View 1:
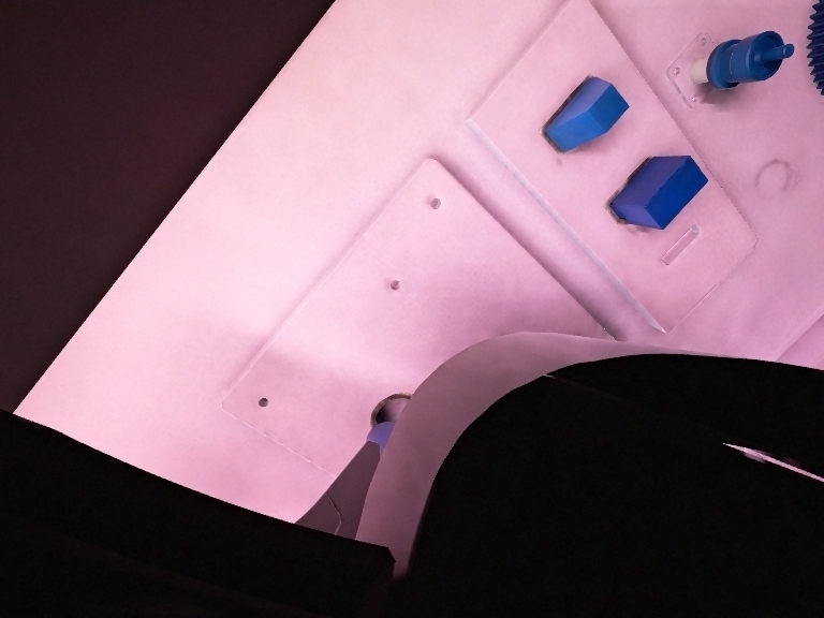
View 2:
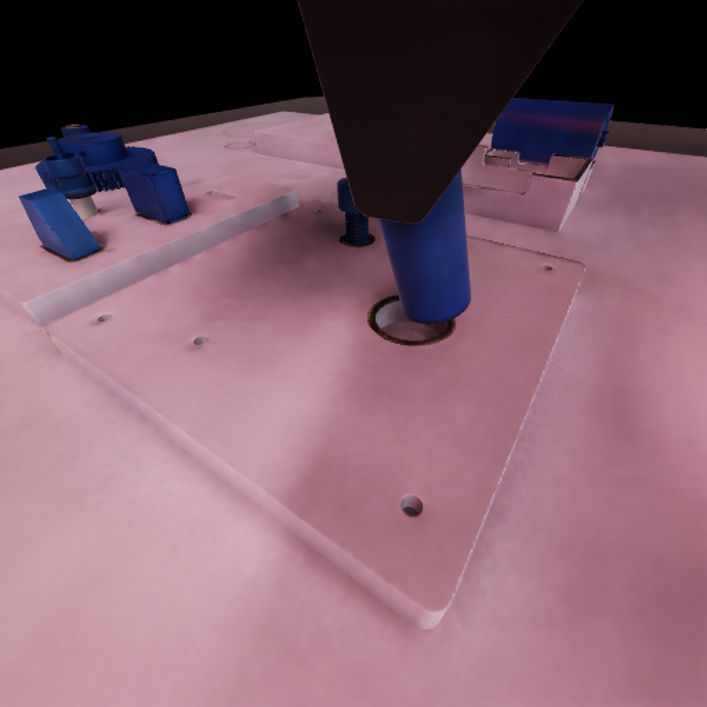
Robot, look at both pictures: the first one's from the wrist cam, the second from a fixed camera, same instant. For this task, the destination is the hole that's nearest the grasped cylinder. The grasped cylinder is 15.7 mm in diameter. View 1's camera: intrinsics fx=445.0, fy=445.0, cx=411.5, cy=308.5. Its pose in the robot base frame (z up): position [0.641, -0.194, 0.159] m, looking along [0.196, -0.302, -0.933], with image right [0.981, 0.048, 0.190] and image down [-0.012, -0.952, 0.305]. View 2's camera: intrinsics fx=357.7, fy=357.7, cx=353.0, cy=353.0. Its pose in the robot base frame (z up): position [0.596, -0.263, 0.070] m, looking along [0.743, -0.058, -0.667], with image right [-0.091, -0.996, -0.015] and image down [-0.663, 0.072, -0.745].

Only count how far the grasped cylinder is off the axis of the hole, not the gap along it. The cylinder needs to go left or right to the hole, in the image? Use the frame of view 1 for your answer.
Right
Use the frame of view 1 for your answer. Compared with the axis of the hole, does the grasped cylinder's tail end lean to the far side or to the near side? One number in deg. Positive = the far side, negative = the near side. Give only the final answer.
-17
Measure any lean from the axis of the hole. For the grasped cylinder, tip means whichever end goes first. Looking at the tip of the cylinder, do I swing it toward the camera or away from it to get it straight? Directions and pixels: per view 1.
Toward
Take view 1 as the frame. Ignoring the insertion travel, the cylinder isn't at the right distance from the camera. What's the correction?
Bring it closer to the camera.
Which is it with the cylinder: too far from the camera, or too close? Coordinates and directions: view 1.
Too far from the camera, 2 mm.
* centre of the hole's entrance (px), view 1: (399, 420)
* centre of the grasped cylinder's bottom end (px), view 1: (387, 443)
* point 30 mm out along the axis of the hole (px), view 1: (415, 471)
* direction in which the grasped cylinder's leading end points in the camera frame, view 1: [-0.13, -0.02, 0.99]
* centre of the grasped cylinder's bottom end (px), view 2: (435, 301)
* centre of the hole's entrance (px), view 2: (411, 317)
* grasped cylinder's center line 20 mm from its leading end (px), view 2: (422, 222)
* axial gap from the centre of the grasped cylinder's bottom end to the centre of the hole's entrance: 9 mm
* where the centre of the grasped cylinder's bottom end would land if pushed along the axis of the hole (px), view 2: (431, 330)
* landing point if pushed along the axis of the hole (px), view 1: (384, 429)
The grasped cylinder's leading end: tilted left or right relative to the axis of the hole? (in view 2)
right
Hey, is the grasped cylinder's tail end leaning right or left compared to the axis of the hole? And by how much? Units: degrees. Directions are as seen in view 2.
left, 14°
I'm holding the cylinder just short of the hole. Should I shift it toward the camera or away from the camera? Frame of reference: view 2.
I should shift it away from the camera.
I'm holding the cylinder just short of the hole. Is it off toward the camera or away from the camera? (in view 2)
It's off toward the camera.
